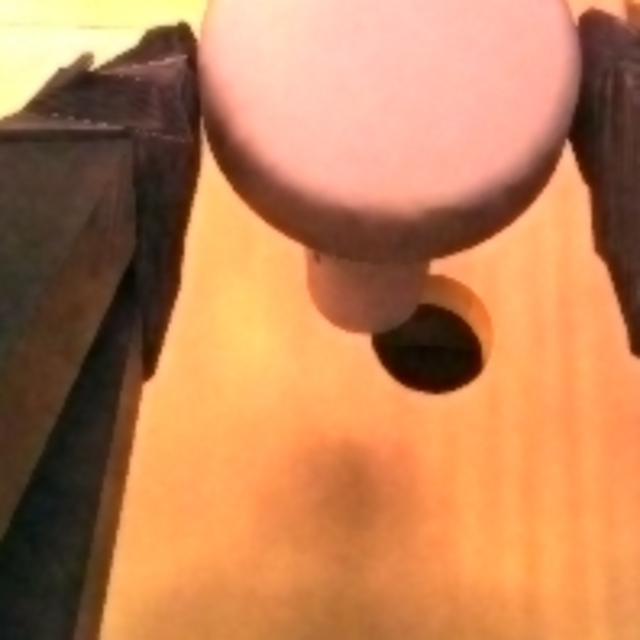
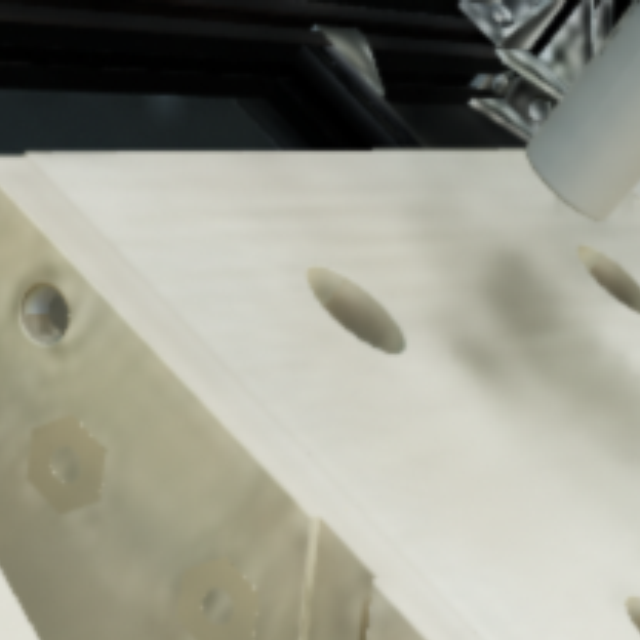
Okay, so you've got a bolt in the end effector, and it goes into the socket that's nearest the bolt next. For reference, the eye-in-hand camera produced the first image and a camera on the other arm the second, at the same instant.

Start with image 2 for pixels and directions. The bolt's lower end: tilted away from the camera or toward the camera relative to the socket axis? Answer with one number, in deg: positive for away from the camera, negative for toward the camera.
1
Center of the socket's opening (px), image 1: (432, 332)
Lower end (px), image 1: (365, 278)
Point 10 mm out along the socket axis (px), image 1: (439, 306)
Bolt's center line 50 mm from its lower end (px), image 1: (387, 69)
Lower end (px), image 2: (565, 184)
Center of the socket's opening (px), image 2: (356, 309)
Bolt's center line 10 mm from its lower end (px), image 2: (616, 121)
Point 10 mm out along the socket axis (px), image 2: (401, 250)
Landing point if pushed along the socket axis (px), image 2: (423, 363)
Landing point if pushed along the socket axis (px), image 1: (354, 361)
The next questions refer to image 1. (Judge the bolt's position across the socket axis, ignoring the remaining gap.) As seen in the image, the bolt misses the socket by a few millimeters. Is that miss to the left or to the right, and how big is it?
To the left, 9 mm
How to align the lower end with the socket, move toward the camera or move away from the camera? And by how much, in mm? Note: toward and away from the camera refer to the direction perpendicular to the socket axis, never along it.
Away, 6 mm
